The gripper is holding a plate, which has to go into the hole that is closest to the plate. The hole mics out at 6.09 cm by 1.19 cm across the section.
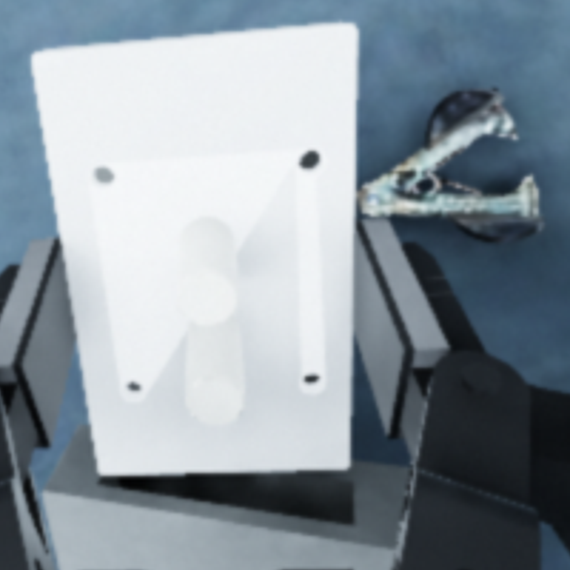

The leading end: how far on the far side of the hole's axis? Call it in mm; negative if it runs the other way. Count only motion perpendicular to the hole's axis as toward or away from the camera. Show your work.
Leading end at (221, 457), hole at (223, 483)
Gap along the axis ≈ 4.3 mm
Pushed straight in, it lands at (222, 471)
Its miss has a component of 12.5 px farther from the camera
Scale that way ≈ 3.31 px/mm
Offset = 12.5 / 3.31 = 3.8 mm
=> 3.8
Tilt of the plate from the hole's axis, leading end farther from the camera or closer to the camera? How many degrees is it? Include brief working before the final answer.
If it were straight, the plate would be seen about 44° from end-on
It's seen about 48° from end-on
Its tail end leans 48 - 44 = 4° farther from the camera, so its leading end points closer to the camera
=> 4 degrees closer
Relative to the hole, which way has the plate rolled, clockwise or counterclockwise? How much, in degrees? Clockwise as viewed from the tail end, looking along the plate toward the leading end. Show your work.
Across its leading end, its midline runs from (102, 461) to (345, 454)
Matched to the hole, that would run from (108, 443) to (348, 473)
So it's rolled about 12° counterclockwise
=> 12 degrees counterclockwise
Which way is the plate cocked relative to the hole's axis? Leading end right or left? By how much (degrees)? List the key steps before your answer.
Leading end at (221, 457)
50 mm back along its center line: (207, 271)
If it were straight, that would be at (209, 278)
The difference has a component of 1.5 px left
At about 4.71 px/mm, that's 1.5 / 4.71 = 0.3 mm
Its tail end leans asin(0.3 / 50) = 0° that way
=> 0 degrees
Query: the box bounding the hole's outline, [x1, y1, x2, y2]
[96, 448, 356, 526]
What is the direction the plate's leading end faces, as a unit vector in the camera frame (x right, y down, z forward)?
[0.09, 0.94, 0.33]
